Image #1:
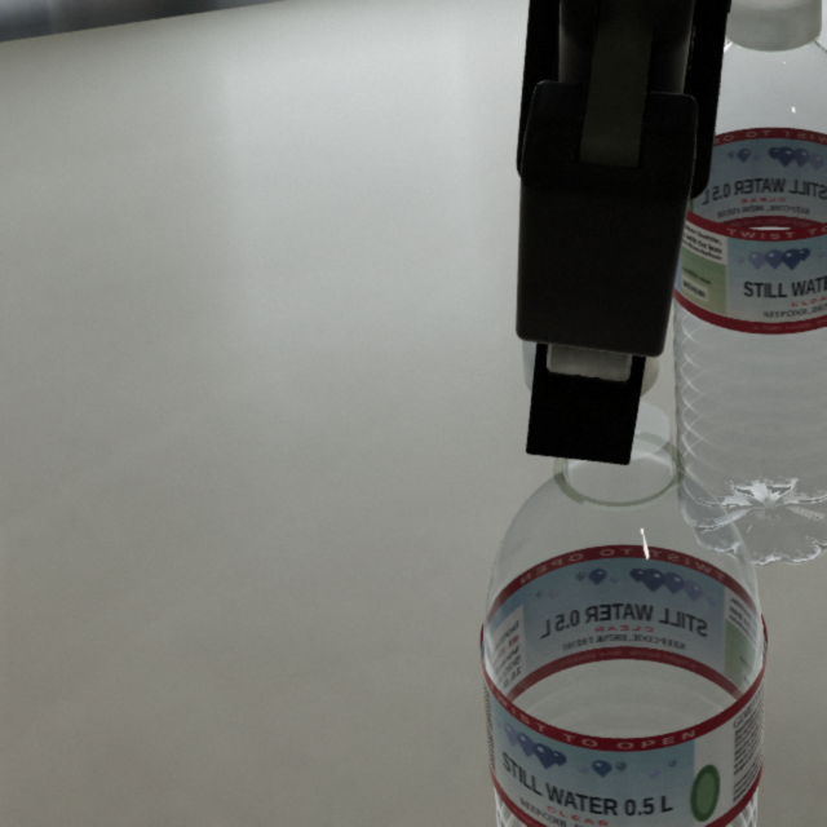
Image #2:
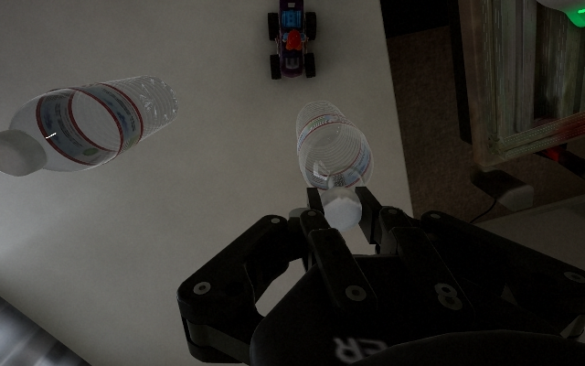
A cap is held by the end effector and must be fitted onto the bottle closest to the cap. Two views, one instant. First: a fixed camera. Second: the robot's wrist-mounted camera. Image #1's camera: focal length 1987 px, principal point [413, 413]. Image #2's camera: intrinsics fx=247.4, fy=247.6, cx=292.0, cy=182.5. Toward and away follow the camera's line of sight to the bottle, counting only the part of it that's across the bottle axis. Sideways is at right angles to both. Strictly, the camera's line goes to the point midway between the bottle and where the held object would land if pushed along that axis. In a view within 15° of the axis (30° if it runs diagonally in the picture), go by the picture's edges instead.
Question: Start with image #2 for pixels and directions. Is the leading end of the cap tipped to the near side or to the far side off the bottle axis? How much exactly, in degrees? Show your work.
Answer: If it were straight, the cap would be seen about 34° from end-on
It's seen about 35° from end-on
Its back end leans 35 - 34 = 1° to the far side, so its leading end points to the near side
=> near side, 1 degree
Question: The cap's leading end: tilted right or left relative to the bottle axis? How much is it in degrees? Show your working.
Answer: Leading end at [337, 205]
10 mm back along its center line: [340, 214]
If it were straight, that would be at [340, 213]
The difference has a component of 0.1 px right
At about 1.63 px/mm, that's 0.1 / 1.63 = 0.1 mm
Its back end leans asin(0.1 / 10) = 1° that way, so its leading end points left
=> left, 1 degree
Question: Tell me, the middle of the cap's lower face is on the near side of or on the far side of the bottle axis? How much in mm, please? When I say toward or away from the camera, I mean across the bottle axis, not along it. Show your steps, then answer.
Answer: Image #2: leading end at [337, 205], bottle at [348, 190]
Image #1: leading end at [591, 373], bottle at [618, 429]
Let g be the gap along the axis, d the offset away from image #2's camera, and s the offset to the right in image #2
s ≈ -10.0 mm
In image #2 it looks 6.0 mm out along the axis: 0.53 g + 0.85 d + 0.05 s = 6.0
In image #1 it looks 11.9 mm out along the axis: 0.81 g - 0.17 d - 0.57 s = 11.9
Solving: g = 8.2 mm, d = 2.5 mm
=> far side, 2.5 mm
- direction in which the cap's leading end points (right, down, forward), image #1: [0.10, 0.80, 0.59]
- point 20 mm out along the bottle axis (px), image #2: [355, 206]
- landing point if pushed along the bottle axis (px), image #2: [335, 198]
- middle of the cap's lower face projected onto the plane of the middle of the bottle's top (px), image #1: [592, 405]
